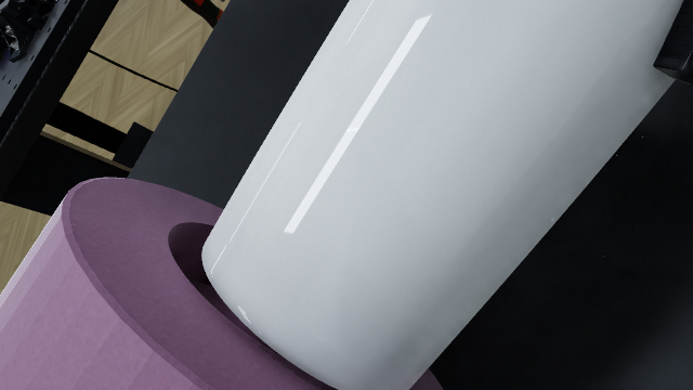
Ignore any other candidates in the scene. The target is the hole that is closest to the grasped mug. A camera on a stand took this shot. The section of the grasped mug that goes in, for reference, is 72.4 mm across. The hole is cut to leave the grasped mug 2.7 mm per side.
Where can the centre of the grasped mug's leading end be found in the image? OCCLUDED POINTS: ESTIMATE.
(305, 313)
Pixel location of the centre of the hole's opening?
(285, 294)
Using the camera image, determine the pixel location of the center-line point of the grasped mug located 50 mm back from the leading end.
(407, 170)
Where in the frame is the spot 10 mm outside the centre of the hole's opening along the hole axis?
(304, 268)
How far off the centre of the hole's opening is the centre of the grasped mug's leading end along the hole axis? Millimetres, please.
1.6 mm
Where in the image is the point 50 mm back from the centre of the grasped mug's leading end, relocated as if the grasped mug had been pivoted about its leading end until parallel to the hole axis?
(405, 168)
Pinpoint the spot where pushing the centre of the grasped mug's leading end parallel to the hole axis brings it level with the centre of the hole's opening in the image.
(302, 317)
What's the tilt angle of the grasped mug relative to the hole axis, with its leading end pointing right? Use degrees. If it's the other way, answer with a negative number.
-1
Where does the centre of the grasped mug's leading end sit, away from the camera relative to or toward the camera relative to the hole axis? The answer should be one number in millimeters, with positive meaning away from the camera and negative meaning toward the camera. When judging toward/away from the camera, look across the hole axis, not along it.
-8.6
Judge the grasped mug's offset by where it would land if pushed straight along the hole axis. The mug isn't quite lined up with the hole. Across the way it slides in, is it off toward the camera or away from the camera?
toward
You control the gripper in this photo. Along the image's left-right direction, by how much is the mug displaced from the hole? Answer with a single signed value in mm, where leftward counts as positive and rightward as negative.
-7.8 mm
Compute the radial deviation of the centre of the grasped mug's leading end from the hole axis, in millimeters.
11.6 mm
